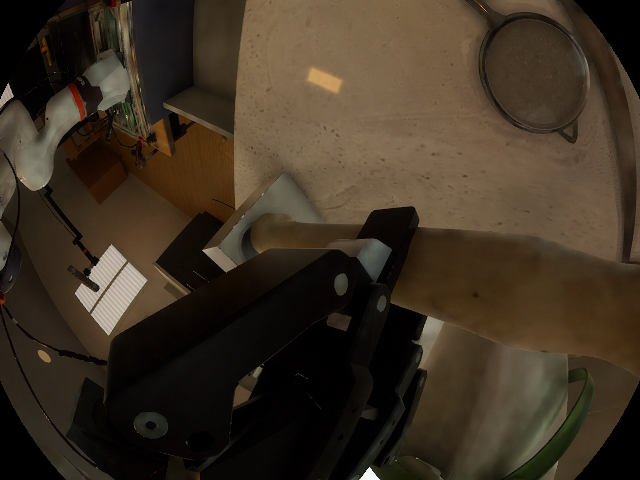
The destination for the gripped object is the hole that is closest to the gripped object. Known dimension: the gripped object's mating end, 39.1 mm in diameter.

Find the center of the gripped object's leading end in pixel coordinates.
[269, 234]
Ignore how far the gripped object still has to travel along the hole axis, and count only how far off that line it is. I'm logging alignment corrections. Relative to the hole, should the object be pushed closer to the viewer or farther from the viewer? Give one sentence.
It should be pushed closer to the viewer.
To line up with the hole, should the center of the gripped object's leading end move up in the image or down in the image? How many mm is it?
down, 9.2 mm
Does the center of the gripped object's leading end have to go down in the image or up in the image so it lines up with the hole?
down
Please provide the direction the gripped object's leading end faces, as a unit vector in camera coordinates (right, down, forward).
[-0.59, -0.12, 0.80]
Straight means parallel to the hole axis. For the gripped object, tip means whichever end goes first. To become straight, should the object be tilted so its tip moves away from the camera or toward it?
It should be tilted so its tip moves toward the camera.
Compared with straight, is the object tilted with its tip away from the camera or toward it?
It's tilted with its tip away from the camera.
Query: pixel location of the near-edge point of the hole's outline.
[241, 250]
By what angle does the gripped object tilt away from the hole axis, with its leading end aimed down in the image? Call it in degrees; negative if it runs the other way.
-11
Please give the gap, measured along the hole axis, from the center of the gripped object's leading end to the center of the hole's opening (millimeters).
5.8 mm
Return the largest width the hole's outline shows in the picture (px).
44 px
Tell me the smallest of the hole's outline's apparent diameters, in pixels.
38 px
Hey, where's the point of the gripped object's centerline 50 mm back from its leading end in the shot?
[298, 240]
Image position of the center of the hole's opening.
[261, 246]
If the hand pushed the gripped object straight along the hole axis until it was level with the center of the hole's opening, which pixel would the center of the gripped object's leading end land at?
[266, 234]
